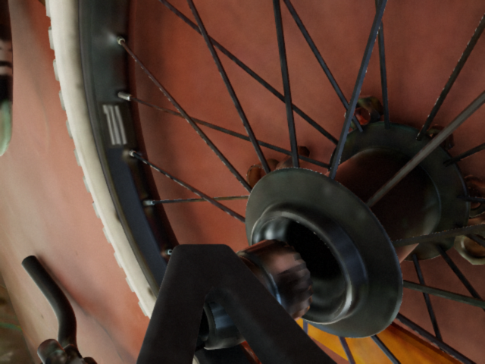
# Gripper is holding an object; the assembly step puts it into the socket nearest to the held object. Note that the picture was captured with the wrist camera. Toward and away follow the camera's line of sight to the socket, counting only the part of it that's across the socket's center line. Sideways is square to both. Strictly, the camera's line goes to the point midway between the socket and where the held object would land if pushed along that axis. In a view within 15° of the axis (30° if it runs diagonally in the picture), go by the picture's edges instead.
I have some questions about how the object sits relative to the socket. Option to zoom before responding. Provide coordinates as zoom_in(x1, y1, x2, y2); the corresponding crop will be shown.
zoom_in(140, 134, 370, 364)
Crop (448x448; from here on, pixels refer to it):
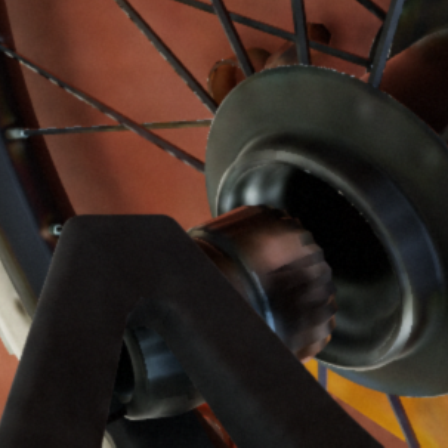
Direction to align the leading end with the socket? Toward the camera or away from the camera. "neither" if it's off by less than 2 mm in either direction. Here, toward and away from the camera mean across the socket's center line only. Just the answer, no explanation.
away
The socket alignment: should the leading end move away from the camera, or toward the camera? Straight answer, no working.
away
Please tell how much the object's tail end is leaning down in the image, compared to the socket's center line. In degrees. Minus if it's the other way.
-12
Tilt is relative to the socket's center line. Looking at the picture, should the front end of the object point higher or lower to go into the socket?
higher
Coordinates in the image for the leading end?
(287, 276)
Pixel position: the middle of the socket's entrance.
(302, 264)
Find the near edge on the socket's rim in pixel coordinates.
(360, 218)
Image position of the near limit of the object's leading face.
(326, 245)
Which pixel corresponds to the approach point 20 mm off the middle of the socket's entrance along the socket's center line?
(214, 333)
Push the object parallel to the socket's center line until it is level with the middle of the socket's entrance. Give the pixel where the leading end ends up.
(312, 256)
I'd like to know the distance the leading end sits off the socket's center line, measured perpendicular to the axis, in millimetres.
3.3
